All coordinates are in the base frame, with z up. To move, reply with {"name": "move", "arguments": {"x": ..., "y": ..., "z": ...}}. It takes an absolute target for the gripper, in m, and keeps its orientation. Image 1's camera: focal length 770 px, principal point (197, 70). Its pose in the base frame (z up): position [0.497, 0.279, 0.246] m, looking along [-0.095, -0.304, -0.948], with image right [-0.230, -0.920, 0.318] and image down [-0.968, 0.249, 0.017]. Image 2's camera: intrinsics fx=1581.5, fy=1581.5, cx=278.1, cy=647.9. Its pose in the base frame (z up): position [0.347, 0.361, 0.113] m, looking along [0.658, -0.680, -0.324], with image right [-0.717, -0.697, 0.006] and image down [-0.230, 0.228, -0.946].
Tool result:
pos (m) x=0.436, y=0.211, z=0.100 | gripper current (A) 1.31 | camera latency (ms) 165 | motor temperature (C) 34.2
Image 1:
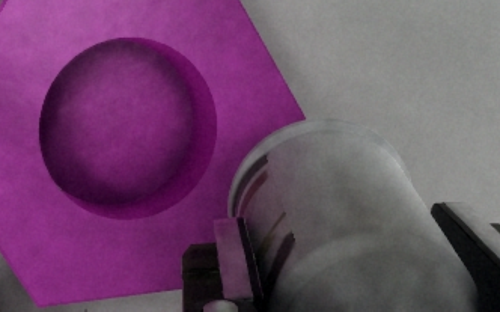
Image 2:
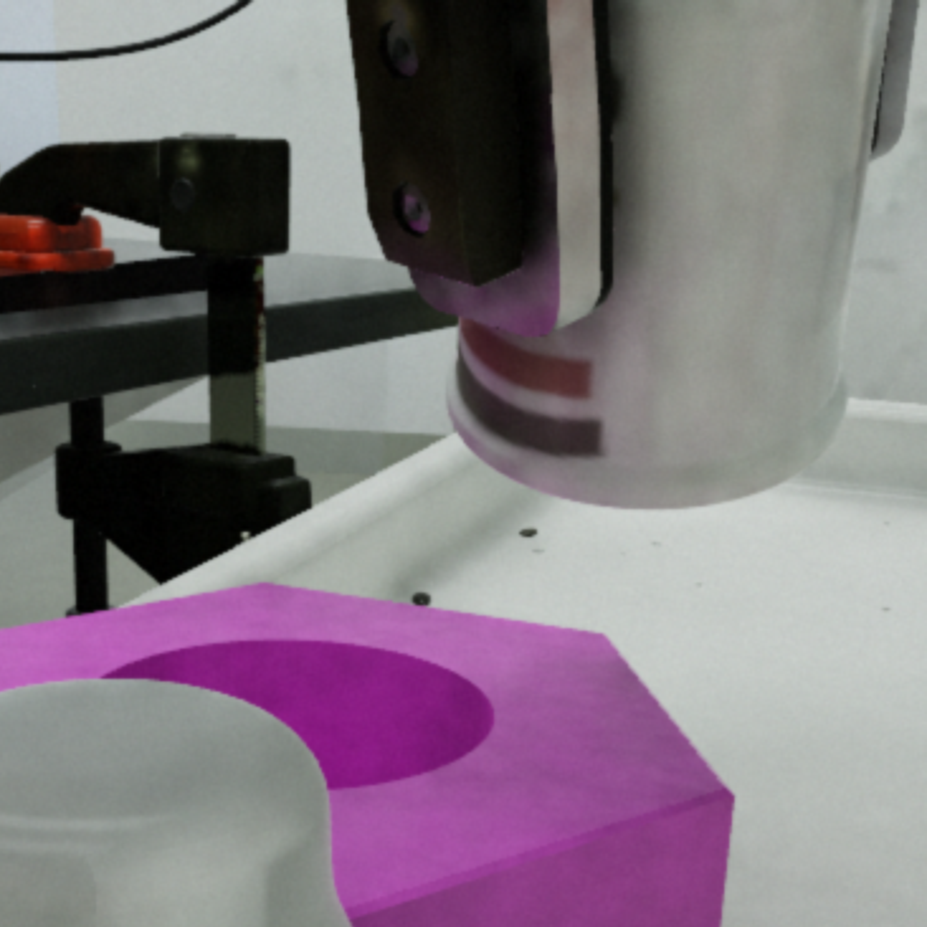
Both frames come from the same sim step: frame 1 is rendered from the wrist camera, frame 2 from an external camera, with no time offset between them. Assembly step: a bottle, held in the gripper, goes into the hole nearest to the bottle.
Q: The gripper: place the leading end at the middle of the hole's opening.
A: {"name": "move", "arguments": {"x": 0.460, "y": 0.244, "z": 0.065}}
